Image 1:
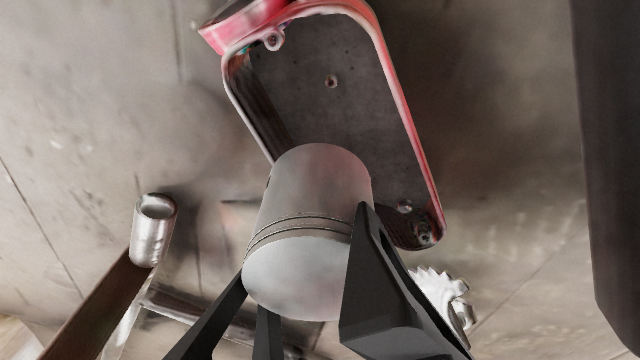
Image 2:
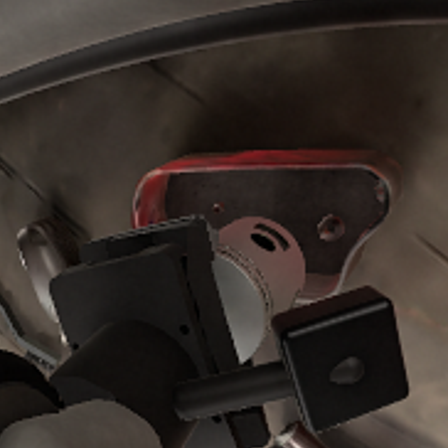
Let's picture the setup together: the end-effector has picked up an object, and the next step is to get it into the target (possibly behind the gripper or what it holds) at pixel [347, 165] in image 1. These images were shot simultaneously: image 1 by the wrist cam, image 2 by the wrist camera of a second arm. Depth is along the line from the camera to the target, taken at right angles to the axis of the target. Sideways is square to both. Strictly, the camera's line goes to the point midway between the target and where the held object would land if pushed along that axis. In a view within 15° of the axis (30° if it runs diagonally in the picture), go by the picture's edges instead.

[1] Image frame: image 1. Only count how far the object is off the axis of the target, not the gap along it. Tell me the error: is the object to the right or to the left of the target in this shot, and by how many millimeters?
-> To the left, 16 millimeters

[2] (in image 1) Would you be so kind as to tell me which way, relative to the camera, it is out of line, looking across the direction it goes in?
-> Away from the camera

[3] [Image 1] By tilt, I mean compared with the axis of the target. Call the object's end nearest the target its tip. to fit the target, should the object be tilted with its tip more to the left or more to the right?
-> right

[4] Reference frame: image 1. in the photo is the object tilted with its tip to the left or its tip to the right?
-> left
